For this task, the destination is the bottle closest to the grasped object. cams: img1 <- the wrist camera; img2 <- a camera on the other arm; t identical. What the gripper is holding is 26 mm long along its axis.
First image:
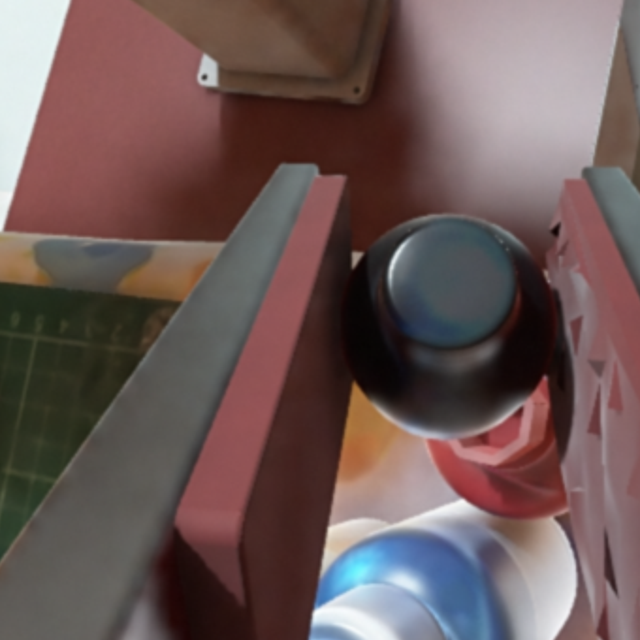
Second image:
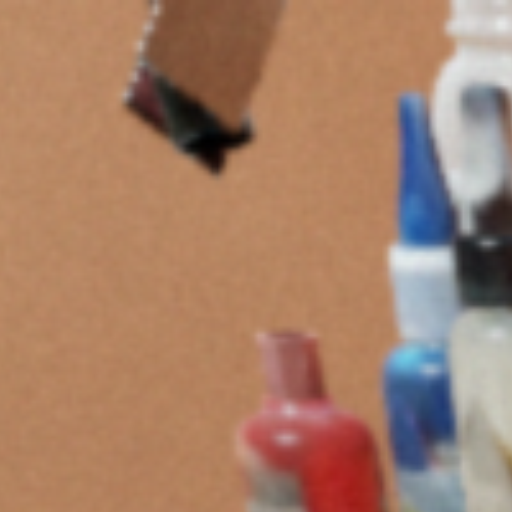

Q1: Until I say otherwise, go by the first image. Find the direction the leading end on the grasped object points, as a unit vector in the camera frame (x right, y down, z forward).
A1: [0.03, 0.27, 0.96]
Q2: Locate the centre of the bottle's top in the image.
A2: (484, 413)
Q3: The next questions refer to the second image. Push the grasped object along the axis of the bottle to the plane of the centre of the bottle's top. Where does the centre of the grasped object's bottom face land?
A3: (252, 335)
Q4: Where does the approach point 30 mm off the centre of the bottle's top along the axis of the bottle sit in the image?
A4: (257, 177)
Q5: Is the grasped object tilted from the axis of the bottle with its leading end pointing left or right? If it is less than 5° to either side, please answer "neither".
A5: right
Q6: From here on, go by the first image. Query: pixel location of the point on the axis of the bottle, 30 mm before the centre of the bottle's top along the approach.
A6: (415, 413)
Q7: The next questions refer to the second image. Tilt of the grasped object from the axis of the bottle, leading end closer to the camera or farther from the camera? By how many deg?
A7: 17° closer
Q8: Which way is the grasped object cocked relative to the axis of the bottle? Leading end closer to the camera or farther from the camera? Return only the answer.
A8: closer
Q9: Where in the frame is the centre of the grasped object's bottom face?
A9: (215, 142)
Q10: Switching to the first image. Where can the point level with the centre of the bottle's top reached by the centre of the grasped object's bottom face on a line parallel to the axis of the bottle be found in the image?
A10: (519, 364)
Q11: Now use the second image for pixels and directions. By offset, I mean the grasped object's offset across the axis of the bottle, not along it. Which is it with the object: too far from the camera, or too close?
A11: Too far from the camera, 4 mm.
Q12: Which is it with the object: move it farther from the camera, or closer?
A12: Move it closer to the camera, 4 mm.
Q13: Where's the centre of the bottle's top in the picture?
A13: (286, 336)
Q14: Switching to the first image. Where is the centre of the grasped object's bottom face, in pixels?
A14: (445, 343)
